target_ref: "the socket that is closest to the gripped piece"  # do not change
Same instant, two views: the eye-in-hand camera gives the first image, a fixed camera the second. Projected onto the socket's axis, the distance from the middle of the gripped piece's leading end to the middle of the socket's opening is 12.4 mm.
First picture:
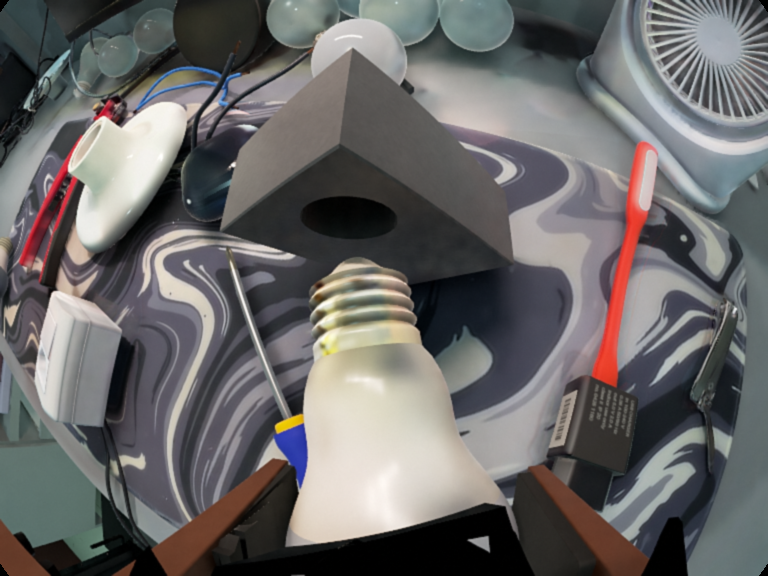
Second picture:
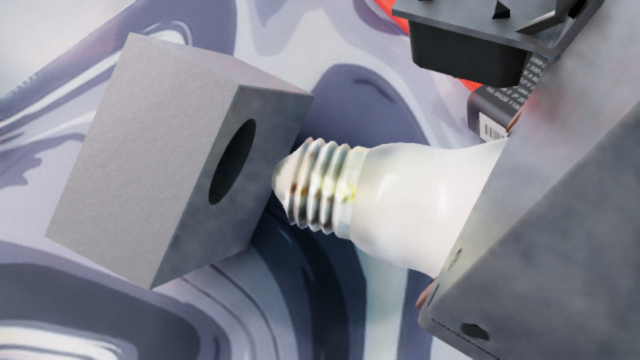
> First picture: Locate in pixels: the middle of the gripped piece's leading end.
(354, 263)

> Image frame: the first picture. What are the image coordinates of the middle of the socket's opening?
(348, 220)

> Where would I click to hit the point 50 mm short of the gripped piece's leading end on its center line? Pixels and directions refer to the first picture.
(386, 462)

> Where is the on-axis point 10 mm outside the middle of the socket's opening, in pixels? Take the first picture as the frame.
(346, 254)

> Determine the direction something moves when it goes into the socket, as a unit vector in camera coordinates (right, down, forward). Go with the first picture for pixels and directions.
[0.02, -0.97, 0.24]

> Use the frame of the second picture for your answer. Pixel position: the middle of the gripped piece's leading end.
(275, 175)

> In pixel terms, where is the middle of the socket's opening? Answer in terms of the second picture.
(232, 162)

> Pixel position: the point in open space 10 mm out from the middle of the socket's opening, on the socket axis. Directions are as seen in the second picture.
(263, 177)

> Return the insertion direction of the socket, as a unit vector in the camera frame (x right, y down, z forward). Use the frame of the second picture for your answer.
[-0.89, -0.43, 0.16]

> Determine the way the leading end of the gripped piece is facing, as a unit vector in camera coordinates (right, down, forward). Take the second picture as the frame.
[-0.96, -0.21, 0.18]

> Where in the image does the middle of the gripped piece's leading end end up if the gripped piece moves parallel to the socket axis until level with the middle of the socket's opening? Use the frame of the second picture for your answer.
(236, 156)

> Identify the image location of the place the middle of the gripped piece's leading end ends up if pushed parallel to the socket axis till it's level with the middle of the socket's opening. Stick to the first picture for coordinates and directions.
(357, 220)

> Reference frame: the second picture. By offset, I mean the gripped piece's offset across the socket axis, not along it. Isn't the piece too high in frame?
Yes

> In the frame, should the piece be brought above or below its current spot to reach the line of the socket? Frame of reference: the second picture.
Below

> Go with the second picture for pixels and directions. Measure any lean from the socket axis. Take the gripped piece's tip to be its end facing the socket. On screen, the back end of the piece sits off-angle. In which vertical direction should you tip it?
Down

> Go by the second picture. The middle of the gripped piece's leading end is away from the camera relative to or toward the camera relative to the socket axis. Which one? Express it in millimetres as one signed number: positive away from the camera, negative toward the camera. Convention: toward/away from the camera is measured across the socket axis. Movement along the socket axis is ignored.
1.4

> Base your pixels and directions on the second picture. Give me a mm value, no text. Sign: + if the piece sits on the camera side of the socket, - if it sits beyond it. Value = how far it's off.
-1.4

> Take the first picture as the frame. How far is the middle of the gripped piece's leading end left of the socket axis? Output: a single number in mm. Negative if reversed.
-2.3
